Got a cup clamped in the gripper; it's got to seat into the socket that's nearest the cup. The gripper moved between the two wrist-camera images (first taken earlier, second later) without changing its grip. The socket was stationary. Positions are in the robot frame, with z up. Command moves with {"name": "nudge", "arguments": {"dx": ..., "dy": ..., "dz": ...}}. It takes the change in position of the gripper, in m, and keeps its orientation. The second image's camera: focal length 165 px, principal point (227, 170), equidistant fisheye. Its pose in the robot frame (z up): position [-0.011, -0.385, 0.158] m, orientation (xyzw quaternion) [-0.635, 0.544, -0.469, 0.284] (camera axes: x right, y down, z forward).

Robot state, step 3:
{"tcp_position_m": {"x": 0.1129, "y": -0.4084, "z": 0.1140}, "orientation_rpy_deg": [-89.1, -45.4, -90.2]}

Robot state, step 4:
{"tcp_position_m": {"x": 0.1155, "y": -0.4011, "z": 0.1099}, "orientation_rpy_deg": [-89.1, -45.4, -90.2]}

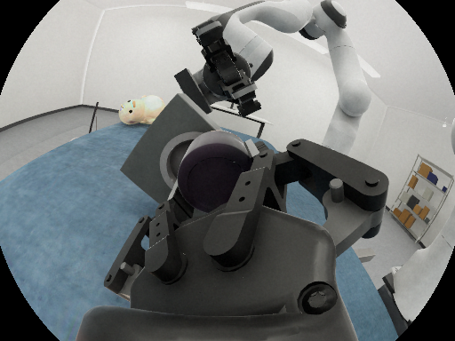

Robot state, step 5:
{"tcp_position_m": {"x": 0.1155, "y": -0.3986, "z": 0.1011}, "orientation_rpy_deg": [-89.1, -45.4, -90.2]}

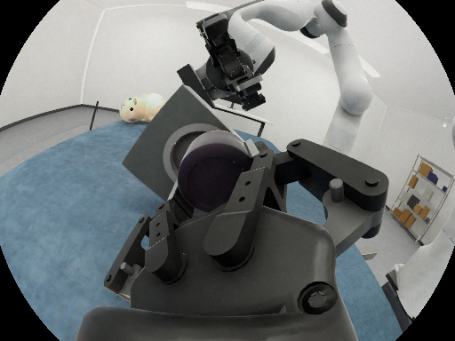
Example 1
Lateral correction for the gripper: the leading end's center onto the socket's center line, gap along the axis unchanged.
{"name": "nudge", "arguments": {"dx": 0.0000, "dy": 0.0164, "dz": -0.0088}}
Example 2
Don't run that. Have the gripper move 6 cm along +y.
{"name": "nudge", "arguments": {"dx": 0.0000, "dy": 0.0600, "dz": 0.0000}}
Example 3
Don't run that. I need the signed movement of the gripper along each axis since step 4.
{"x": 0.0000, "y": 0.0025, "z": -0.0088}
